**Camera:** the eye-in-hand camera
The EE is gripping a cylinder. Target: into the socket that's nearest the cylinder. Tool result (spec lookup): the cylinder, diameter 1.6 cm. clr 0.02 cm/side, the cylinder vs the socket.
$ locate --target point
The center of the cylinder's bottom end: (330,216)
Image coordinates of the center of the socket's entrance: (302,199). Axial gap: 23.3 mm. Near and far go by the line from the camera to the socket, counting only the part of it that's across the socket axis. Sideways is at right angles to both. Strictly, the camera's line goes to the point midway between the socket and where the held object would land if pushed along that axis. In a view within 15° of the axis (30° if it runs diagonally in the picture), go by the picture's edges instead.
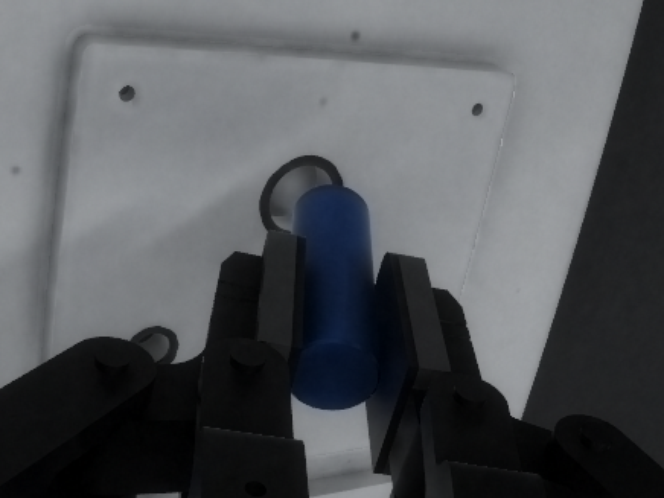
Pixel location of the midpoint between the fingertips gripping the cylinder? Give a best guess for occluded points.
(334,308)

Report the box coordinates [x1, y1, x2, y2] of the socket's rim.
[269, 165, 333, 232]

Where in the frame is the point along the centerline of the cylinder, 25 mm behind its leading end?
(331,288)

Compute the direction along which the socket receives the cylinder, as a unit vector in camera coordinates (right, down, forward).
[-0.50, -0.33, 0.80]

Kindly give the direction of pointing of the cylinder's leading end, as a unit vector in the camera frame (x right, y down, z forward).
[-0.03, -0.45, 0.89]

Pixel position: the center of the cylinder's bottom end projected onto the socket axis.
(351,242)

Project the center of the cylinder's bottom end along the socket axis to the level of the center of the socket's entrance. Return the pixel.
(282,174)

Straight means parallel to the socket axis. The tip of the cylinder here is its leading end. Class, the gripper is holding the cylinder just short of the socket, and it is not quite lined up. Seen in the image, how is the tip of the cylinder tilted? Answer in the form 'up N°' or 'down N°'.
up 24°

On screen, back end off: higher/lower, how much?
Lower, 24°

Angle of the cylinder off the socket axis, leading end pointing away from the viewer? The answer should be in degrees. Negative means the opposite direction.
+16

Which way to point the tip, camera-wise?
Toward the camera.

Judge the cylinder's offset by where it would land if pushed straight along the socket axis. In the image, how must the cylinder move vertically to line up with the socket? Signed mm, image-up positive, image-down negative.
-1.4 mm

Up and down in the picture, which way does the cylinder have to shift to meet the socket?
Down

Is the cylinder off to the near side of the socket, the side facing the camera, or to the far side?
near

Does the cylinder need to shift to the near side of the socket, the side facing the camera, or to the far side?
far
